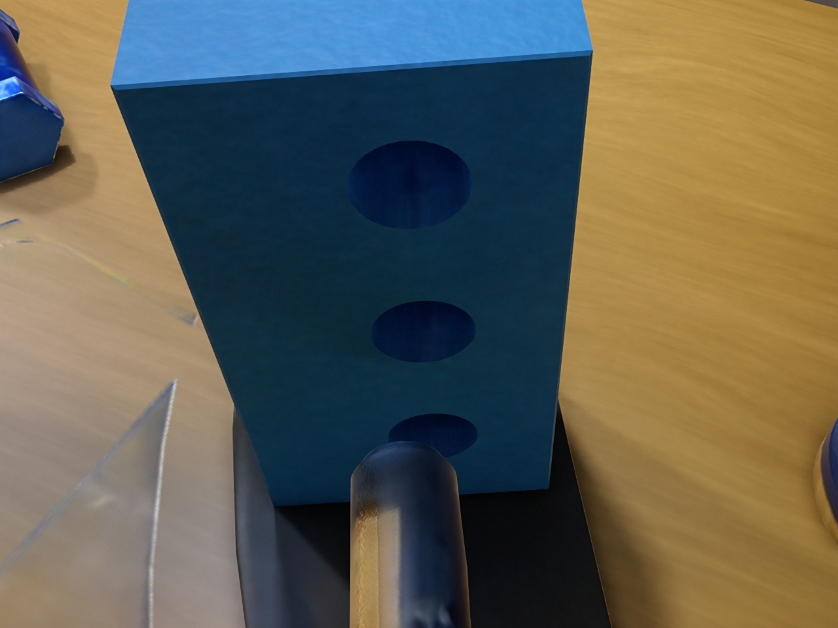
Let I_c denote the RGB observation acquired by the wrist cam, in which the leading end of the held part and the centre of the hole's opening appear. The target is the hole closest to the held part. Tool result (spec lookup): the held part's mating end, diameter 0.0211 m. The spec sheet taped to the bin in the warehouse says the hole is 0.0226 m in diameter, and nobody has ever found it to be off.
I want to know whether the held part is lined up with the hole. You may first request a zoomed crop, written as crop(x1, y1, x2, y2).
crop(160, 128, 660, 628)
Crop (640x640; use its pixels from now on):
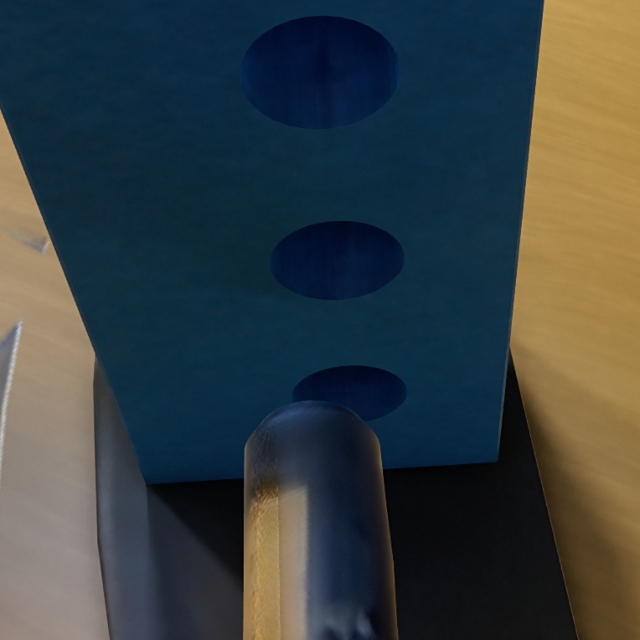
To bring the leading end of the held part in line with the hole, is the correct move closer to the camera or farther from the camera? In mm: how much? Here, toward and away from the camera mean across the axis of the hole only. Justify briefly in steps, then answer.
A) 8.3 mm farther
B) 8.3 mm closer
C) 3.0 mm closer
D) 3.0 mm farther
Leading end at (311, 431), hole at (337, 262)
Gap along the axis ≈ 30.0 mm
Pushed straight in, it lands at (305, 274)
Its miss has a component of 10.6 px farther from the camera
Scale that way ≈ 3.48 px/mm
Offset = 10.6 / 3.48 = 3.0 mm
Answer: C
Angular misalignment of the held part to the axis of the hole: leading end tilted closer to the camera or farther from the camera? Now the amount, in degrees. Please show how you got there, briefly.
Leading end at (311, 431)
30 mm back along its center line: (318, 605)
If it were straight, that would be at (318, 621)
The difference has a component of 13.2 px closer to the camera
At about 2.66 px/mm, that's 13.2 / 2.66 = 5.0 mm
Its back end leans asin(5.0 / 30) = 10° that way, so its leading end points farther from the camera
Answer: Farther, 10°
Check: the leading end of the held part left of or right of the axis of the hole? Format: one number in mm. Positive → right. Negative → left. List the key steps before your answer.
Leading end at (311, 431), hole at (337, 262)
Gap along the axis ≈ 30.0 mm
Pushed straight in, it lands at (305, 274)
Its miss has a component of 32.0 px left
Scale that way ≈ 5.96 px/mm
Offset = 32.0 / 5.96 = 5.4 mm
Answer: -5.4
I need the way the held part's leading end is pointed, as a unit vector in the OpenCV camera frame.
[-0.04, -0.69, 0.73]
